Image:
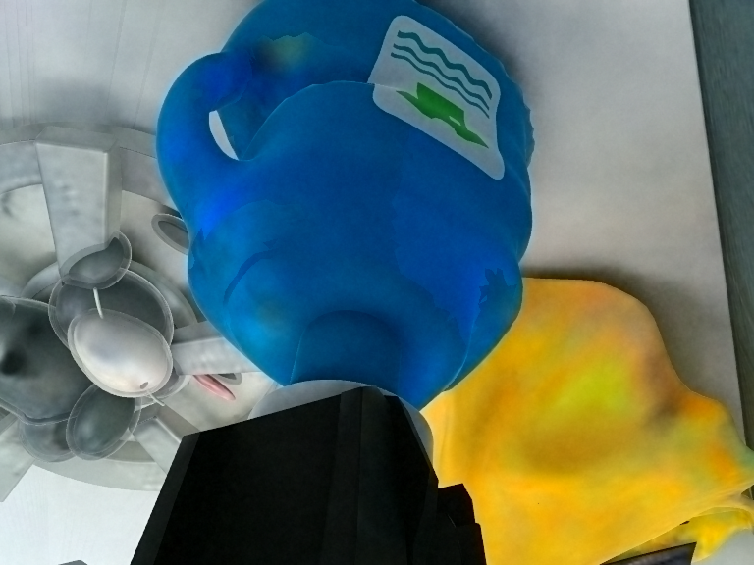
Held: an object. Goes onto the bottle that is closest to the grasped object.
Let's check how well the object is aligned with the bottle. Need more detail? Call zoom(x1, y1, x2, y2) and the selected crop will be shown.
zoom(220, 265, 520, 565)
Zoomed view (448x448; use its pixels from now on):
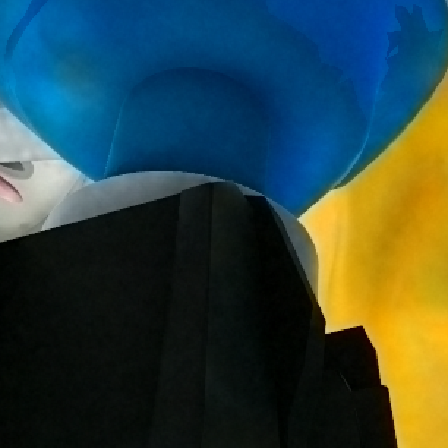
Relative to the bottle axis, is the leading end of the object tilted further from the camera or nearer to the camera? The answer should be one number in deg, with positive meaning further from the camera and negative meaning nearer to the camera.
-11
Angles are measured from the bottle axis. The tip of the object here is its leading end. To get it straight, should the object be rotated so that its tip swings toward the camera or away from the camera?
Away from the camera
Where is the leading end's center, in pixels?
(179, 252)
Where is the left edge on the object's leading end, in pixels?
(41, 235)
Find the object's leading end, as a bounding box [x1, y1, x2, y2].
[41, 167, 318, 326]
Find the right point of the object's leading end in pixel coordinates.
(317, 270)
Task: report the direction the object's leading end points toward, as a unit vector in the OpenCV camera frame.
[0.07, -0.72, 0.69]
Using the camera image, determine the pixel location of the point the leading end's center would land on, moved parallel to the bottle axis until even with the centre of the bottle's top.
(185, 212)
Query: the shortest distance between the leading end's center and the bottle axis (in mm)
0.4 mm
